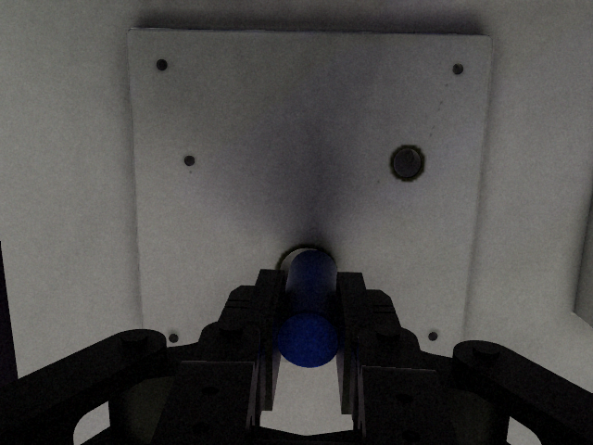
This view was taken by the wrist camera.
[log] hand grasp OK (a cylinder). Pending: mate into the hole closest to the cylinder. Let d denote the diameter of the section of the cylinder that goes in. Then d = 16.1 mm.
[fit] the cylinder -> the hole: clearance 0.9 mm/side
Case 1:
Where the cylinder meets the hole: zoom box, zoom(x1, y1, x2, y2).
zoom(240, 180, 430, 370)
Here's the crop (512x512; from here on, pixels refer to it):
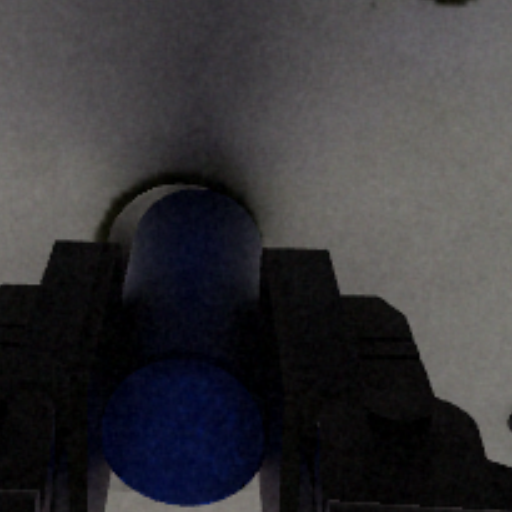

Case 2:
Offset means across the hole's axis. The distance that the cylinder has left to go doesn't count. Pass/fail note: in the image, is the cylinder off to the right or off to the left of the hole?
Off to the right

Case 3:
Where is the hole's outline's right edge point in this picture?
(249, 239)

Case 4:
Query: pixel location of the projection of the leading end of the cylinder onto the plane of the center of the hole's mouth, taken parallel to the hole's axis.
(195, 239)

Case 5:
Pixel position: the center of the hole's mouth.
(178, 252)

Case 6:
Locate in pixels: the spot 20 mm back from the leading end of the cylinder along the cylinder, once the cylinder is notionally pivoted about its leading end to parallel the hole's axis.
(210, 313)

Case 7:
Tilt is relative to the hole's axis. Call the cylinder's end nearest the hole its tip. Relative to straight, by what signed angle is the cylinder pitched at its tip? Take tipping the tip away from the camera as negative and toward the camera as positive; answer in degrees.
-2°

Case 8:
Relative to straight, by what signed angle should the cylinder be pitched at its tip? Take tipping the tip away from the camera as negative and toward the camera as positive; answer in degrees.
+2°

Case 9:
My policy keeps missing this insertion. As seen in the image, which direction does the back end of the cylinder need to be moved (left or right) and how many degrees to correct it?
Right, 5 degrees

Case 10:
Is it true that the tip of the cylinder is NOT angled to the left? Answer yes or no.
yes

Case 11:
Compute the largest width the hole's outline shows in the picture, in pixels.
144

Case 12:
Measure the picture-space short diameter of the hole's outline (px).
133

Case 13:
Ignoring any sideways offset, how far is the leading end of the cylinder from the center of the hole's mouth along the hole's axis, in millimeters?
3 mm

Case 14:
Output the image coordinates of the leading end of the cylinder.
(197, 248)

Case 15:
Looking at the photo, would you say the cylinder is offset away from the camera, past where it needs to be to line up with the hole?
No

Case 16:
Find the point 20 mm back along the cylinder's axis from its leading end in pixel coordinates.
(193, 311)
